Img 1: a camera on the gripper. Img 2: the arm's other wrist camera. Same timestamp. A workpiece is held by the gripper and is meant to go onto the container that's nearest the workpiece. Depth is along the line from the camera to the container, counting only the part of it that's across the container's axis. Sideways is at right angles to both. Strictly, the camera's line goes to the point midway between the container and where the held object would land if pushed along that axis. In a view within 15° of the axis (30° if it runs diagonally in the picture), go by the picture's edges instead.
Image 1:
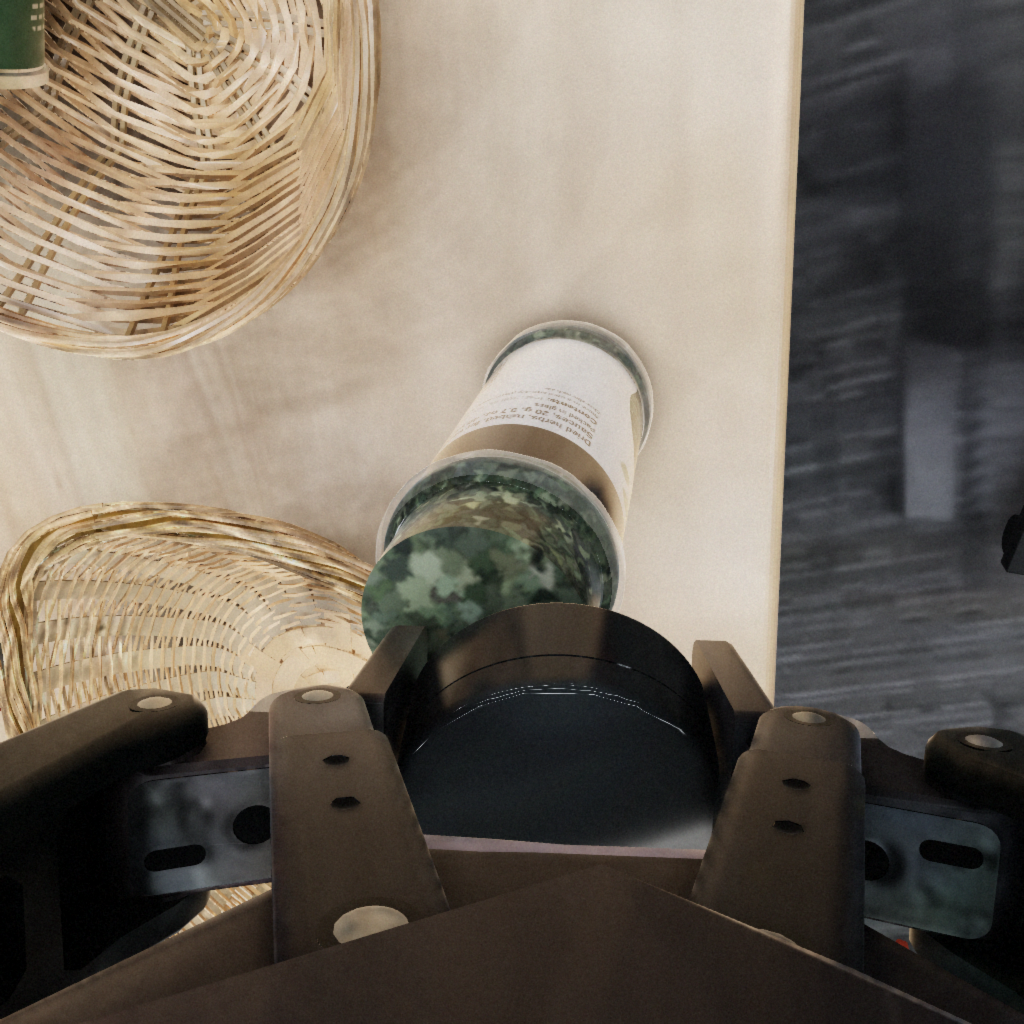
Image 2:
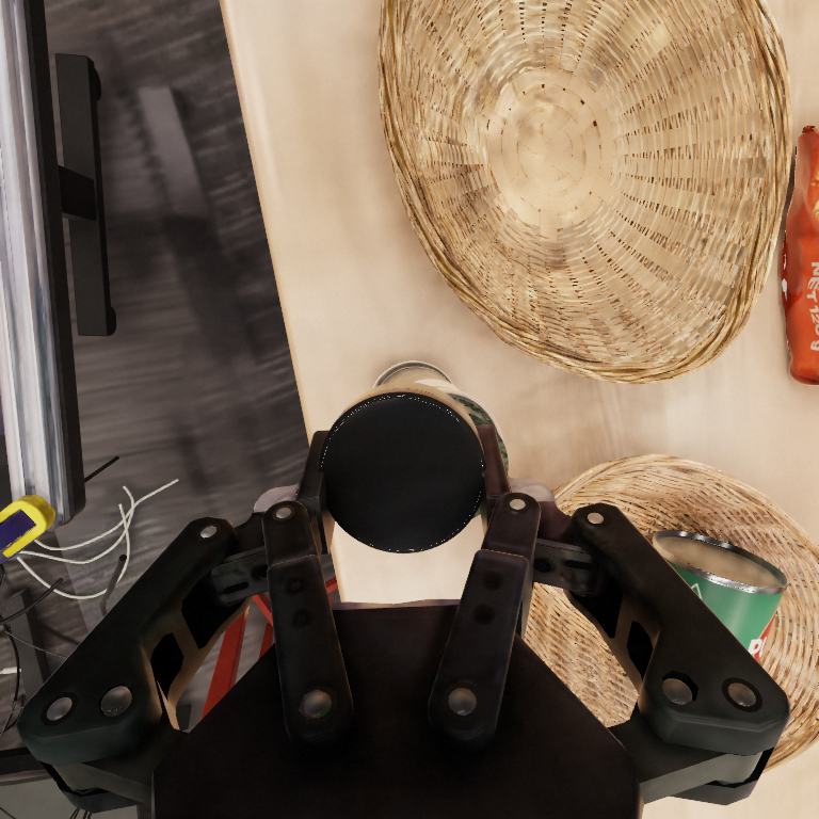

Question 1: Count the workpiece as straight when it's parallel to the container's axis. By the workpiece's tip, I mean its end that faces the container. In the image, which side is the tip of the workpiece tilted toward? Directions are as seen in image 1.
Left
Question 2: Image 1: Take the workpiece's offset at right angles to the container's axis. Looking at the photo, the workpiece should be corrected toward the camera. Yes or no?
Yes
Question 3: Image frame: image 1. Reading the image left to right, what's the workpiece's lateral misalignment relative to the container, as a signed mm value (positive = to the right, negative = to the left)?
+18.6 mm
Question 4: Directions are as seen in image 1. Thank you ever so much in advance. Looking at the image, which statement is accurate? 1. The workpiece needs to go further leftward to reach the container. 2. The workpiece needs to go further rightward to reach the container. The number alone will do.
1
